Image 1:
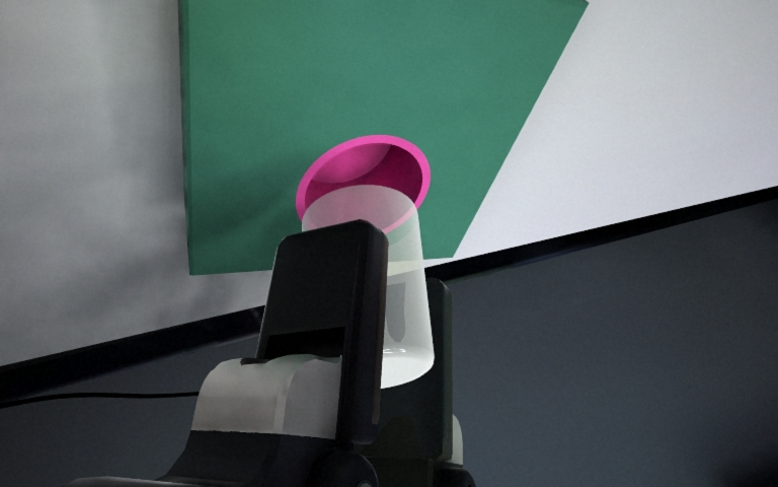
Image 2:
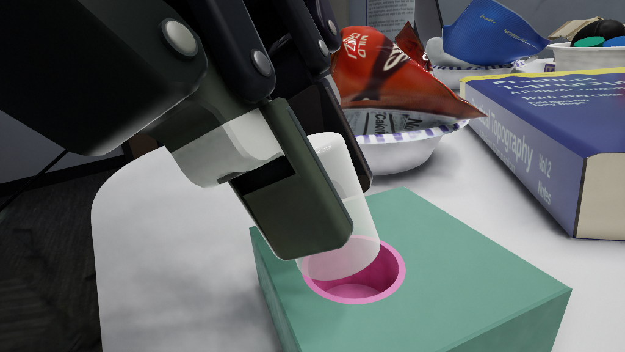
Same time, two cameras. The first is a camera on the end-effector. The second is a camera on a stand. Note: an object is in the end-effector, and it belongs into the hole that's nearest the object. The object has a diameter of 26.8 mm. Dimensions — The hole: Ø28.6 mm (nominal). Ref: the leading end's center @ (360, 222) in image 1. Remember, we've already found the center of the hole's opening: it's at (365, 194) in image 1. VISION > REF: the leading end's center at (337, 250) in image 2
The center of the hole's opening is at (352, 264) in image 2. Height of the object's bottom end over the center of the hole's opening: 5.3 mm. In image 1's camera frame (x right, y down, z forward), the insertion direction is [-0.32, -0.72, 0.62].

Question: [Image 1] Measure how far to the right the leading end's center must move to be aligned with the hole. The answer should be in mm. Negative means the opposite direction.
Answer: +3.6
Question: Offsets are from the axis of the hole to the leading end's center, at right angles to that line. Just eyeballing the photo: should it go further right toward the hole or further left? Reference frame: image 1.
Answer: It should go further right.
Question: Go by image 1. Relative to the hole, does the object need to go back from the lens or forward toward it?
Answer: Forward toward the lens, 2.5 mm.
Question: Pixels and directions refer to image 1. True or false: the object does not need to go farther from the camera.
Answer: True
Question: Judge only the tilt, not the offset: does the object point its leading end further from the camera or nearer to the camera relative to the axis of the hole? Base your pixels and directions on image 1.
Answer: nearer
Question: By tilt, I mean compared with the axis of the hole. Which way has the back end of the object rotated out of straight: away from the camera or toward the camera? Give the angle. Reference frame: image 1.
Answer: Away from the camera, 4.9°
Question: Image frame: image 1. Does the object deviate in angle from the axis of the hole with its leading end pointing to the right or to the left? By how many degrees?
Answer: 12.2° right
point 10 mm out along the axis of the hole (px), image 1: (378, 223)
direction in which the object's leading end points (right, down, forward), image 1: [-0.13, -0.83, 0.54]
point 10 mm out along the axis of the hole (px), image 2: (351, 238)
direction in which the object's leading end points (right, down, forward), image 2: [0.29, 0.90, 0.33]
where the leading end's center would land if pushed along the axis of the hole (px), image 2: (338, 264)
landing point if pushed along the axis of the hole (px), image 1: (354, 206)
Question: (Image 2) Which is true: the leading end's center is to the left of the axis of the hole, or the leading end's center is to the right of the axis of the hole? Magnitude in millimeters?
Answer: 4.4 mm left
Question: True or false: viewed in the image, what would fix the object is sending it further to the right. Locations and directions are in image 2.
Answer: True
